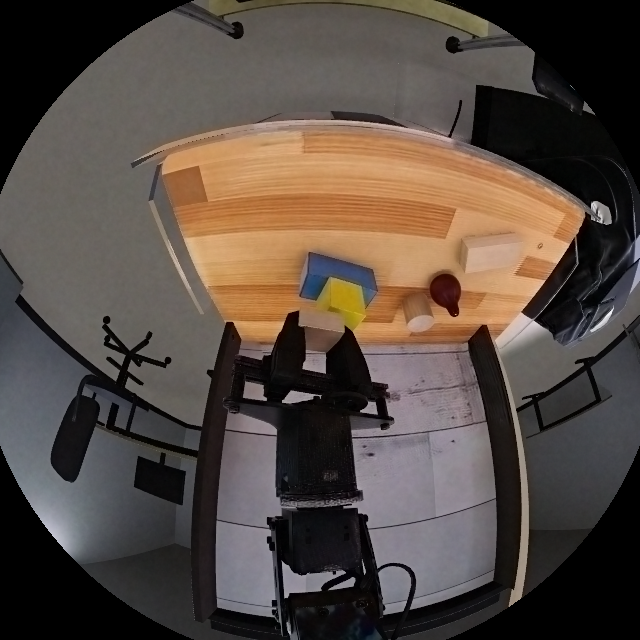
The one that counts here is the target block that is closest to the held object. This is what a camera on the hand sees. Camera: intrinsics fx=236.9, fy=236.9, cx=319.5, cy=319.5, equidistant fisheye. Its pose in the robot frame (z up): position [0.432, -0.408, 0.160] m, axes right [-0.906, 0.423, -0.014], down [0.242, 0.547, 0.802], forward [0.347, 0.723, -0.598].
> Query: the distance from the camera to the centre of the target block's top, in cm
17.3 cm

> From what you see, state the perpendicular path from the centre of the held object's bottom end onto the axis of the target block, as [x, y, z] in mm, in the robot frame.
[-12.5, 12.6, 0.0]

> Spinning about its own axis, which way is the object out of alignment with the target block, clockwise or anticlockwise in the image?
It's out anticlockwise.

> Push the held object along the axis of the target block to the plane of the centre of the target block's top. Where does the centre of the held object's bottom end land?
(317, 317)

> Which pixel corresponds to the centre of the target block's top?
(340, 322)

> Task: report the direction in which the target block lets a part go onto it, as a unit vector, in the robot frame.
[0.00, 0.00, -1.00]

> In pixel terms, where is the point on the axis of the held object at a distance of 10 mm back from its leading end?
(316, 334)

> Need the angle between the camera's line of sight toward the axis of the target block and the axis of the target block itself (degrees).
54 degrees

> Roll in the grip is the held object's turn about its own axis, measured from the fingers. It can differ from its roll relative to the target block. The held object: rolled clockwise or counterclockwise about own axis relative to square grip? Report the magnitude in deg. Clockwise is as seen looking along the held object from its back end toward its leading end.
counterclockwise, 9 degrees

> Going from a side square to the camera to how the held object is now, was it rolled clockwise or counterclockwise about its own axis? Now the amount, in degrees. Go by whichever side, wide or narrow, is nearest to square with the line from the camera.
clockwise, 13 degrees

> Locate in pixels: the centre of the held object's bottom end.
(317, 322)

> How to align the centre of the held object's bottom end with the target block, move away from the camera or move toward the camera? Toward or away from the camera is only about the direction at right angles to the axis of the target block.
away

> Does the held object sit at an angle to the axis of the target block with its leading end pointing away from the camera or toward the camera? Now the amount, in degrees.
toward, 1 degree

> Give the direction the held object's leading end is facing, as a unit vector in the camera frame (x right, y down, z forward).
[0.02, -0.81, 0.58]

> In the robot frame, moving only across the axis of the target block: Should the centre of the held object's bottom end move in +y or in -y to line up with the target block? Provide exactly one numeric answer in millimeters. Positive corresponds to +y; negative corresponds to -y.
+13

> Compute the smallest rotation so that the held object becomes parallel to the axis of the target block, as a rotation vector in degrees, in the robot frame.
[1, -1, 0]

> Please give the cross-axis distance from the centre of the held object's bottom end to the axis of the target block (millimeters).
18 mm
